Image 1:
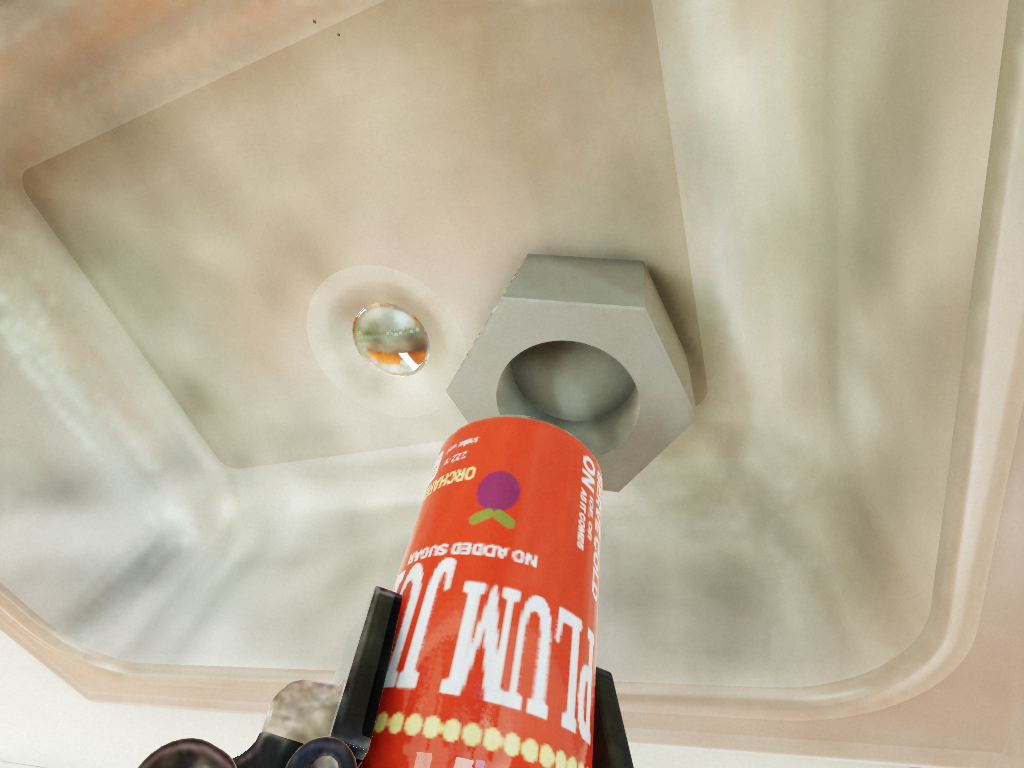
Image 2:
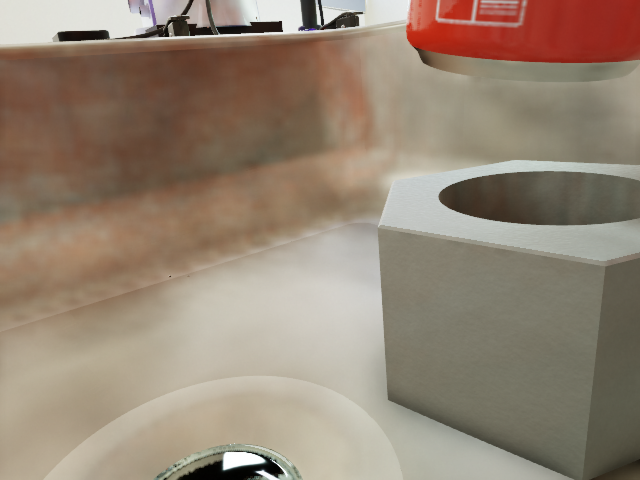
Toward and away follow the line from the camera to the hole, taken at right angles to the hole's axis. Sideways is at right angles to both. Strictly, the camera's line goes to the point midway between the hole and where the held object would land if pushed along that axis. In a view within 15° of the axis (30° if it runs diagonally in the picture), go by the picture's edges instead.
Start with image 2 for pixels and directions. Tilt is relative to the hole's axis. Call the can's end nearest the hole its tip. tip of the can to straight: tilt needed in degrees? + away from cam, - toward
-7.0°
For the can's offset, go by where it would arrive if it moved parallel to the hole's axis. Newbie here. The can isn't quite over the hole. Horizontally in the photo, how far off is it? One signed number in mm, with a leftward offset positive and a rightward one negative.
+7.6 mm
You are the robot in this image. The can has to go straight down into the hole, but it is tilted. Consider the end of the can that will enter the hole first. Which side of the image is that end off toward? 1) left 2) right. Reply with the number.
1
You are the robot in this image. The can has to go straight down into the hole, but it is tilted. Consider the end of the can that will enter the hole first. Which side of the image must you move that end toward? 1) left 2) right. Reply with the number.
2
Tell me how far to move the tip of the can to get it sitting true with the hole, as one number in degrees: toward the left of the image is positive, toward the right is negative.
-9.0°
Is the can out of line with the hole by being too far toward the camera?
Yes
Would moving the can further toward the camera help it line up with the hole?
No
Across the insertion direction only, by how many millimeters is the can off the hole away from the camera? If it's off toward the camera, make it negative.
-9.0 mm
